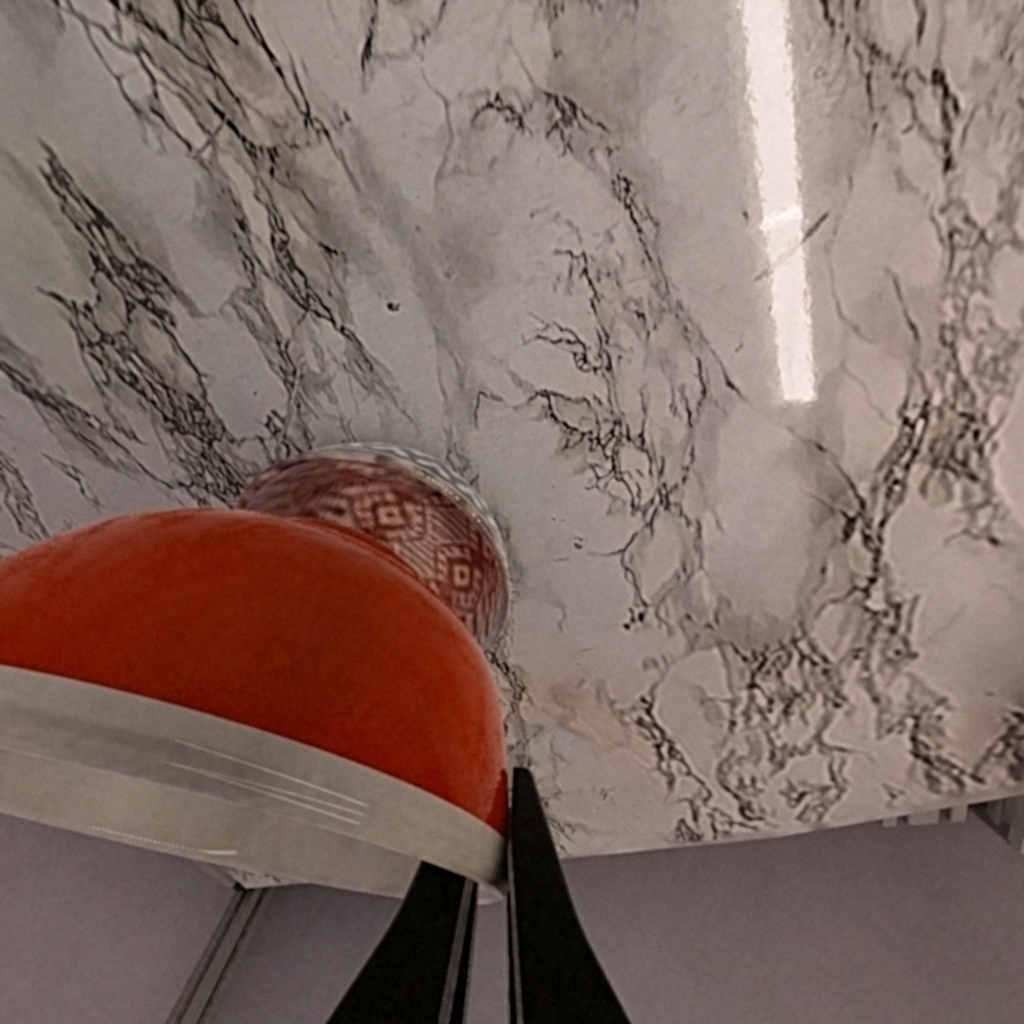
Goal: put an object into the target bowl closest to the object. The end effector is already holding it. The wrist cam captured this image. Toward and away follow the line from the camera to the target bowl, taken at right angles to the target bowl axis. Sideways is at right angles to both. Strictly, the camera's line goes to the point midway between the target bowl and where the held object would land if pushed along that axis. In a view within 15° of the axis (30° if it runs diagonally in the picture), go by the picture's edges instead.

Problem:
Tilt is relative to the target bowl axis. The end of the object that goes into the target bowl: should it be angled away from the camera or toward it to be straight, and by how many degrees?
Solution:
Away from the camera, 15°
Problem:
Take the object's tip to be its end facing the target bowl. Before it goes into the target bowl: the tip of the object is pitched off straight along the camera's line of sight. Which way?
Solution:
Toward the lens
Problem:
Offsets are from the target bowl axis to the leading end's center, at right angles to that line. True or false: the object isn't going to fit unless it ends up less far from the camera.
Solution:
False
